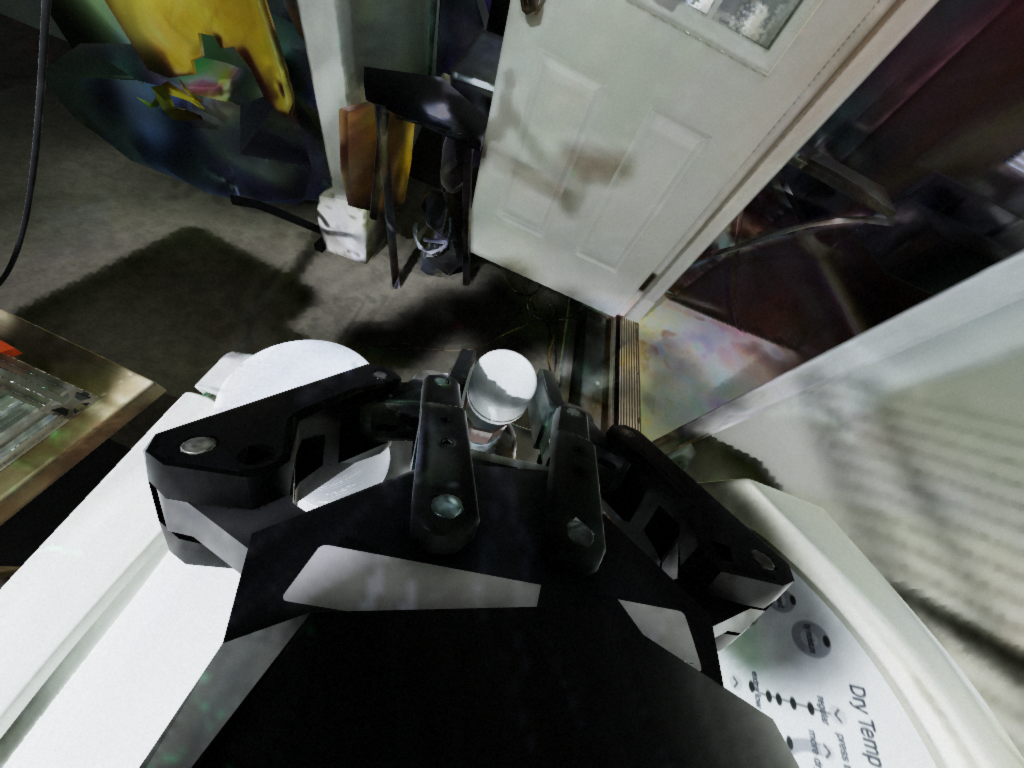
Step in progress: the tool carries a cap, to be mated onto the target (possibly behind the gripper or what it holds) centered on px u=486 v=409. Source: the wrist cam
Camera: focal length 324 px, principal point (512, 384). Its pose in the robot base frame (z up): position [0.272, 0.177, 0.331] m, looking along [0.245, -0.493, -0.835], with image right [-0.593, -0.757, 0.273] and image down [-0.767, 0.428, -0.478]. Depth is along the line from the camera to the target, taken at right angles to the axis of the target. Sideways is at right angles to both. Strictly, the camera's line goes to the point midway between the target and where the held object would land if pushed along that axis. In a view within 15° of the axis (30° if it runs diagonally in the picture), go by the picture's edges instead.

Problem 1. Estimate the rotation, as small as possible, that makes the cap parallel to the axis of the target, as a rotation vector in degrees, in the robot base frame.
[5, 2, 0]

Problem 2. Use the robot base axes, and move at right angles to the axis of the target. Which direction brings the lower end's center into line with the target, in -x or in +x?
-x

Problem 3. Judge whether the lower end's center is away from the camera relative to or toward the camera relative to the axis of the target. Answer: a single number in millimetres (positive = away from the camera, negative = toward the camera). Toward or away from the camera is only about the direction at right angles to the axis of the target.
6.6

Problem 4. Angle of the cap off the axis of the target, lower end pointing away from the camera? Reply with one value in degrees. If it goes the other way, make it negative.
5

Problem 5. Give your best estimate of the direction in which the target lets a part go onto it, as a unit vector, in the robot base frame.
[0.00, 0.00, -1.00]

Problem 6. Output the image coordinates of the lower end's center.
(498, 395)

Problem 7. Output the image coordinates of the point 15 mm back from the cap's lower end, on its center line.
(504, 382)

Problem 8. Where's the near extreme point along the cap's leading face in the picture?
(484, 421)

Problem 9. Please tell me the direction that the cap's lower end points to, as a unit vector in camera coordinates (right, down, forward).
[-0.23, 0.42, 0.88]

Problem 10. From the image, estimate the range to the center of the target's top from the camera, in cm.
16.4 cm

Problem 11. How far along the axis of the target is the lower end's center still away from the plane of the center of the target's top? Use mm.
6.5 mm

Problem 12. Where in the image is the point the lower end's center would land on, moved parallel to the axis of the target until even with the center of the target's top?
(495, 400)
